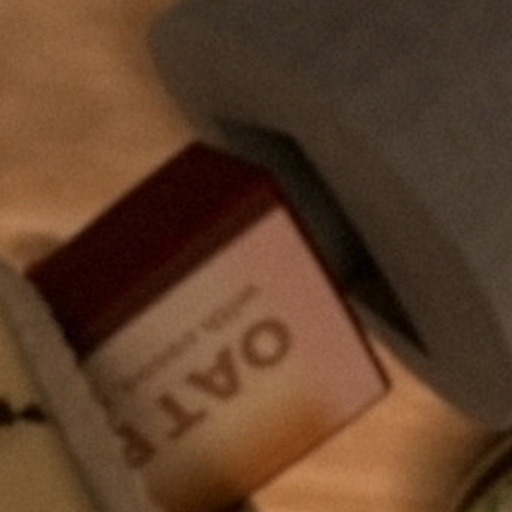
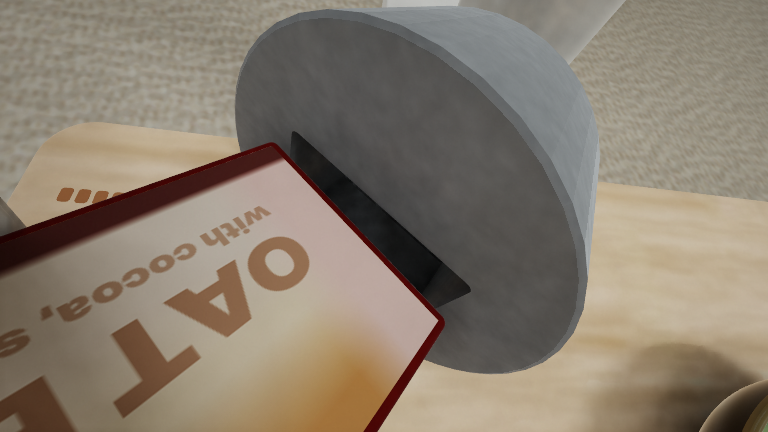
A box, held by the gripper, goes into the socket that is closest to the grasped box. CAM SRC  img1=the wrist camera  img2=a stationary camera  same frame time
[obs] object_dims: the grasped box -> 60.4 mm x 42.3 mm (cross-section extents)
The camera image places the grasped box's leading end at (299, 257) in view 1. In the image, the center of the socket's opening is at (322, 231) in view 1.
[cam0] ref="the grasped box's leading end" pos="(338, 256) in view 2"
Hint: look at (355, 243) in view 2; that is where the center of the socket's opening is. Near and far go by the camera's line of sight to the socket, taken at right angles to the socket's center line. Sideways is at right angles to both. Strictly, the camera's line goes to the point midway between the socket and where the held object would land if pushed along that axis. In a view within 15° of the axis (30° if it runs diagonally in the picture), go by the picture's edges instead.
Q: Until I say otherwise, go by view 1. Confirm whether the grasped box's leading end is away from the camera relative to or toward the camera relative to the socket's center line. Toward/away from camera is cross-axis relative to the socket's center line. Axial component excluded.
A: toward
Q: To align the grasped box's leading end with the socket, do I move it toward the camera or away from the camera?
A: away
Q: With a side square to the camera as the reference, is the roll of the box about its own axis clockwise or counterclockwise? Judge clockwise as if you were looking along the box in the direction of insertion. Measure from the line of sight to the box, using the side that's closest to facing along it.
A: clockwise
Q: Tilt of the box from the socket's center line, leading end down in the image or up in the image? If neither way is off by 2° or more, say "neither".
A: down
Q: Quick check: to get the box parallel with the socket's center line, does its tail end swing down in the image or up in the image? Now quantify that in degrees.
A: down, 4°
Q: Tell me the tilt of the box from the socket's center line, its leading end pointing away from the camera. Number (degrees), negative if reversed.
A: +1
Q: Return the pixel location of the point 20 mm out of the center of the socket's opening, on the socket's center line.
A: (258, 289)
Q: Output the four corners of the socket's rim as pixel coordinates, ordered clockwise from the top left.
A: (206, 114), (292, 133), (433, 362), (338, 288)
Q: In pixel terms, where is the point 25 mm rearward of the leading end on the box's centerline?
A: (210, 325)
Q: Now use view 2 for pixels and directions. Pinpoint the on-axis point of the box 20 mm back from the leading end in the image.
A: (278, 303)
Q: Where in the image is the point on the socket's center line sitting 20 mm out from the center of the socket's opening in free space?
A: (308, 286)
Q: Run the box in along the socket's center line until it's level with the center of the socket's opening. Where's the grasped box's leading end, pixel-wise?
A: (356, 239)
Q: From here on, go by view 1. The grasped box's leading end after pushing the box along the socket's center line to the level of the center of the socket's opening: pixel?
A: (326, 232)
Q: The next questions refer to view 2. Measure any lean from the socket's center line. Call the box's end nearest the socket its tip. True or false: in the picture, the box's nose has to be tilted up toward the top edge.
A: True
